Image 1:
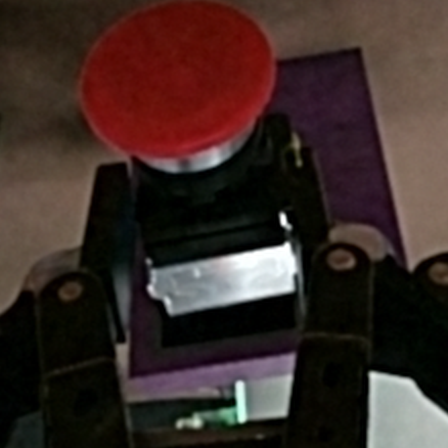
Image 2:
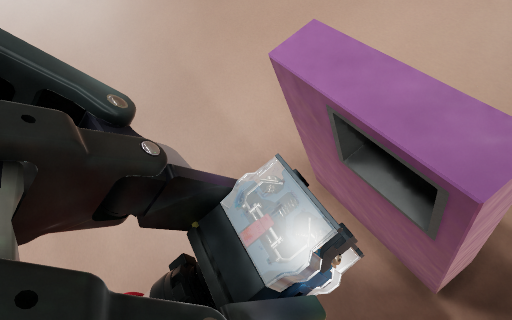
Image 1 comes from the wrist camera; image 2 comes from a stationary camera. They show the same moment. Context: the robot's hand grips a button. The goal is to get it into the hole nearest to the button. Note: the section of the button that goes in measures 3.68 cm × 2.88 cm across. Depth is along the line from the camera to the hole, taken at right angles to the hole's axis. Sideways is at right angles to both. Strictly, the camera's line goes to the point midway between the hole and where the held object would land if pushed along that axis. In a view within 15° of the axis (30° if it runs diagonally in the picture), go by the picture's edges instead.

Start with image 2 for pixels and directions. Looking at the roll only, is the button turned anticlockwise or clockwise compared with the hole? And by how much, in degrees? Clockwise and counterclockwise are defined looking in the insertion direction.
3° anticlockwise
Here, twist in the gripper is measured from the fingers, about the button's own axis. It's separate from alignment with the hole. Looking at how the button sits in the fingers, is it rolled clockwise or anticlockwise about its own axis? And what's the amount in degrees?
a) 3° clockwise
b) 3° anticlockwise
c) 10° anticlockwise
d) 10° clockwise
b
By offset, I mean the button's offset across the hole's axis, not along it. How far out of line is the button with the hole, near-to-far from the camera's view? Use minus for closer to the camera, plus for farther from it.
+2.5 mm
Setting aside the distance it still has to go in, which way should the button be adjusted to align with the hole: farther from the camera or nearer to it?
Nearer
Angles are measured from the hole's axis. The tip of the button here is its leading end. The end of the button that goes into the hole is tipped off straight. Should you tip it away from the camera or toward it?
away
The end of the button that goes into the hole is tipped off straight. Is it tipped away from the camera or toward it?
toward
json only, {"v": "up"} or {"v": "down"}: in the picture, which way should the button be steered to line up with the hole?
{"v": "down"}
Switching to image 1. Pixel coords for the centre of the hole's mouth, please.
(224, 283)
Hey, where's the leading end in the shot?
(227, 255)
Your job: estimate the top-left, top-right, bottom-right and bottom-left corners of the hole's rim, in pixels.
(159, 244), (283, 224), (296, 327), (161, 348)
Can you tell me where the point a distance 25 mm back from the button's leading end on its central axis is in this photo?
(214, 205)
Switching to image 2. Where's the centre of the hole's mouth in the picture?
(380, 172)
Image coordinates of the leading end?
(324, 201)
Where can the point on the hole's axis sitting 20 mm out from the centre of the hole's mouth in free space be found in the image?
(331, 212)
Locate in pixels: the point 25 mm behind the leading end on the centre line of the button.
(264, 251)
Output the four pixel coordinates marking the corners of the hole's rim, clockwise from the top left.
(332, 112), (437, 189), (427, 232), (343, 161)
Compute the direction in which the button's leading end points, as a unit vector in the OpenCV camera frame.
[0.76, -0.64, -0.06]
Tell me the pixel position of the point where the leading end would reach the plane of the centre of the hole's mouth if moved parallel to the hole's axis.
(369, 164)
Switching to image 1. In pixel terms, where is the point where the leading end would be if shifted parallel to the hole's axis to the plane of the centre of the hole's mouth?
(240, 278)
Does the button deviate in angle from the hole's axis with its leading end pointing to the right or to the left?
left
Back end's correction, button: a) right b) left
b
